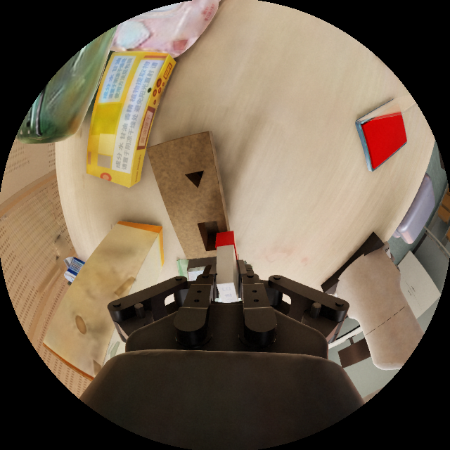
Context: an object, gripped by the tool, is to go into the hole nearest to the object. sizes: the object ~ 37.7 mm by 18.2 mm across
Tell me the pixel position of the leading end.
(227, 245)
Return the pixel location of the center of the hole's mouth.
(210, 237)
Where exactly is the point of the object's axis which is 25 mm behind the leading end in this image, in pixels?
(228, 261)
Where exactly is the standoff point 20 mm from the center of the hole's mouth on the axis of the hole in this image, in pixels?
(209, 249)
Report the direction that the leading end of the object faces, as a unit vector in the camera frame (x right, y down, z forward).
[0.01, -0.50, 0.86]
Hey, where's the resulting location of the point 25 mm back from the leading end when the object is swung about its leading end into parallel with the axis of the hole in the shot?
(228, 262)
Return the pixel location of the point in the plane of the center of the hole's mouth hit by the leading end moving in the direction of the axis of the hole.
(227, 243)
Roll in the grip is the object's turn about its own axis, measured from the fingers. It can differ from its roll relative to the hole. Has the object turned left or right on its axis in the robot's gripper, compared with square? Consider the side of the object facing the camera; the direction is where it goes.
left
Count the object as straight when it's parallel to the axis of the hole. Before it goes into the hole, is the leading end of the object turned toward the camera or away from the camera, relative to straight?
away
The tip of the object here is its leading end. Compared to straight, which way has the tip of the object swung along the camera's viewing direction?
Away from the camera
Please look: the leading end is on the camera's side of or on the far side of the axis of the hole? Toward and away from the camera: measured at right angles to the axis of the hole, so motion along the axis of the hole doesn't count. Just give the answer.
far side
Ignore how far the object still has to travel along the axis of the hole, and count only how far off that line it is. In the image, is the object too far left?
No
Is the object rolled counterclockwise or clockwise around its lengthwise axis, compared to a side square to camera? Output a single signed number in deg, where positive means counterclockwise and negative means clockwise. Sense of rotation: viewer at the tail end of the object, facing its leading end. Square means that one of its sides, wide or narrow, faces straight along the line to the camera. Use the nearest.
9
